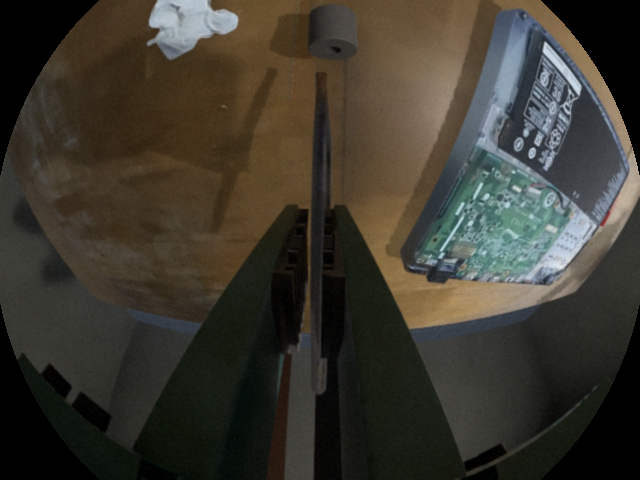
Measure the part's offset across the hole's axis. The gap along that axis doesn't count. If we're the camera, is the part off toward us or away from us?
toward us

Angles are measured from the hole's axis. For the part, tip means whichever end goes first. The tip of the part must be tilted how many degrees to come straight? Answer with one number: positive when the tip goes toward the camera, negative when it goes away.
+10°

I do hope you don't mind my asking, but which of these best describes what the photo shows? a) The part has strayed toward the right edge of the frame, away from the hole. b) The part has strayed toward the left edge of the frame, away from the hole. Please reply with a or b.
b

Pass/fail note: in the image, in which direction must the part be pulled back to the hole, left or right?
Right
